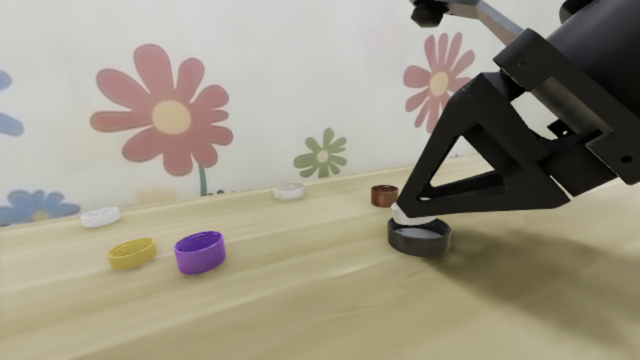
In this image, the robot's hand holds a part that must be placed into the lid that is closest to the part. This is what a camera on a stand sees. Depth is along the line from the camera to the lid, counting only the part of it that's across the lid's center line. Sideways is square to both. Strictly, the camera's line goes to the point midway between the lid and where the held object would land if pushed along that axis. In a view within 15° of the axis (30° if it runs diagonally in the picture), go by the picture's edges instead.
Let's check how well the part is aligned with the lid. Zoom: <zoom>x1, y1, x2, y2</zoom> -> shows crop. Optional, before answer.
<zoom>380, 150, 520, 290</zoom>
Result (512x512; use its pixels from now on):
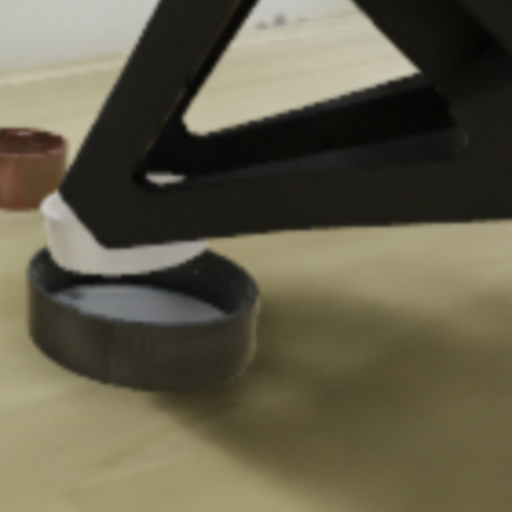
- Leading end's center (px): [127, 248]
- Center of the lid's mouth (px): [137, 274]
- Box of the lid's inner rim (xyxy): [33, 235, 251, 323]
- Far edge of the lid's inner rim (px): [138, 235]
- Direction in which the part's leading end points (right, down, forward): [0.23, 0.96, 0.14]
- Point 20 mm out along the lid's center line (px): [141, 180]
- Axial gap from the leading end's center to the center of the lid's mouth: 5.4 mm
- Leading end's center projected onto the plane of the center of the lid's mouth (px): [126, 272]
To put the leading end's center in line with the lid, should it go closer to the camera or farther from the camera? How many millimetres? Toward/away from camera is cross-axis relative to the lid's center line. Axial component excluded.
Closer, 0.4 mm
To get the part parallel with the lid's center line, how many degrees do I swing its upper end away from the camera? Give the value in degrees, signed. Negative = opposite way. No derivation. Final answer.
-2.1
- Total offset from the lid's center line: 2.1 mm
